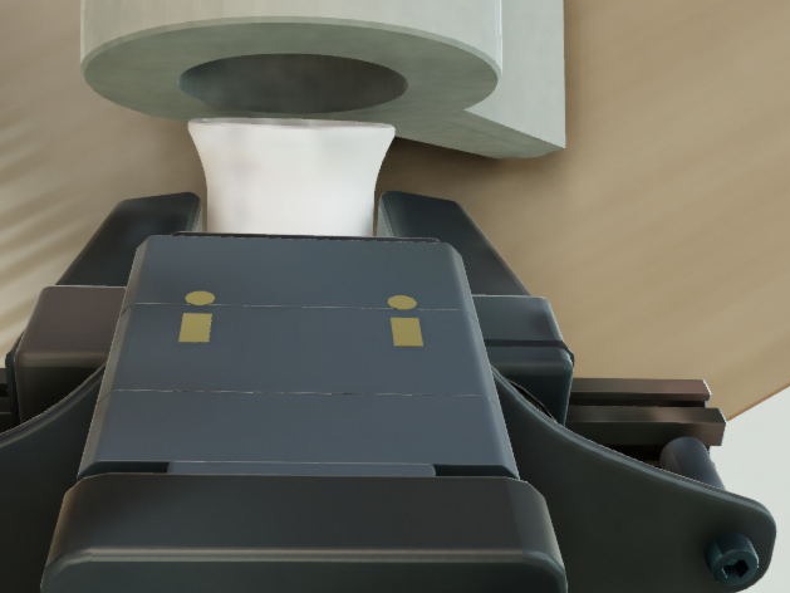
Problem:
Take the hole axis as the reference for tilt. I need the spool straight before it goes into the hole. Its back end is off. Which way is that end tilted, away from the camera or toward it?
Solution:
Away from the camera.
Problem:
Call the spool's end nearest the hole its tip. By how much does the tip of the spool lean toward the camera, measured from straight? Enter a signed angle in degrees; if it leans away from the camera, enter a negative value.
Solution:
15°
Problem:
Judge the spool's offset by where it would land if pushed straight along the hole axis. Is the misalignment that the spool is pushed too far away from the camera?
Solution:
Yes
